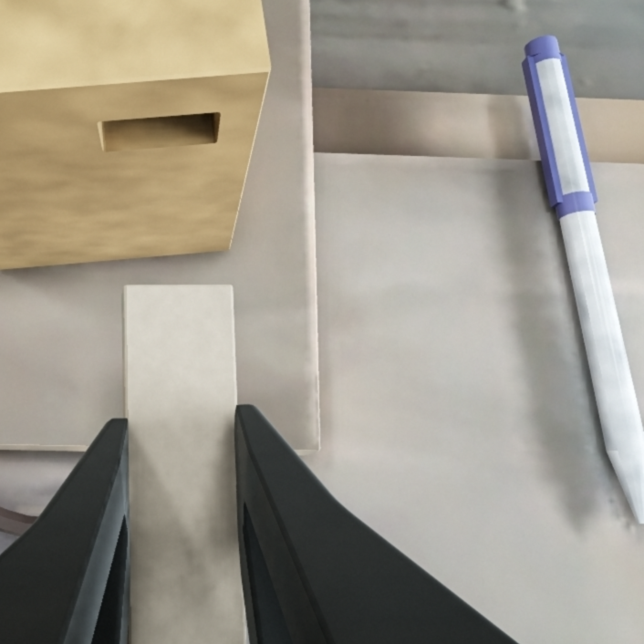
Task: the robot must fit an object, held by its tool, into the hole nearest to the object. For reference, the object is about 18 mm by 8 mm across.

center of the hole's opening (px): (159, 132)
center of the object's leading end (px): (175, 288)
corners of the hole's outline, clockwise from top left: (96, 121), (220, 111), (217, 143), (103, 152)
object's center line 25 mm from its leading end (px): (179, 439)
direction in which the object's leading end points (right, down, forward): [-0.03, -0.99, 0.16]
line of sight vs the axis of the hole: 60.2°
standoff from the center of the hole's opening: 25.5 mm
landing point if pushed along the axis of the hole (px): (162, 152)
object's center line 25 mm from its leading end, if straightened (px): (190, 438)
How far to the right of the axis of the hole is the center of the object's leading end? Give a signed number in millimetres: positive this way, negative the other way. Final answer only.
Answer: 0.2
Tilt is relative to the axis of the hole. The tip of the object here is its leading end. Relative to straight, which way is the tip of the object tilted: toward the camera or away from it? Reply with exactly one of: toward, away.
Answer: toward
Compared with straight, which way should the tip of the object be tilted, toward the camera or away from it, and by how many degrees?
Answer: Away from the camera, 6.7°
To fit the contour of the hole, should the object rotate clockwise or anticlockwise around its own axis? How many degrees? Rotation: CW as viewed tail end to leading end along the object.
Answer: 6.1° anticlockwise
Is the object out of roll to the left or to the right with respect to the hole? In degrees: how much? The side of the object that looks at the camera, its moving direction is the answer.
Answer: 6.1° right
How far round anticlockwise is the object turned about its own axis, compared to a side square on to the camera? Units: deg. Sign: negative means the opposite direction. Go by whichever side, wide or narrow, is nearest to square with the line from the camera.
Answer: -7.0
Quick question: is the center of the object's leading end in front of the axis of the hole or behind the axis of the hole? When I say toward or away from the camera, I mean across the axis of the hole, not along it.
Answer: behind
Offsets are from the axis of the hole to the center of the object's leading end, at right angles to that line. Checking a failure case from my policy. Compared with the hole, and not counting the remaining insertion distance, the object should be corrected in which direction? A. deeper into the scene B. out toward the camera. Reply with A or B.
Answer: B
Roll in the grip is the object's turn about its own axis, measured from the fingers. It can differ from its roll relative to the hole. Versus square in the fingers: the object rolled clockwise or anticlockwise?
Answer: clockwise
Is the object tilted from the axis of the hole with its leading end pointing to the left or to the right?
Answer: right
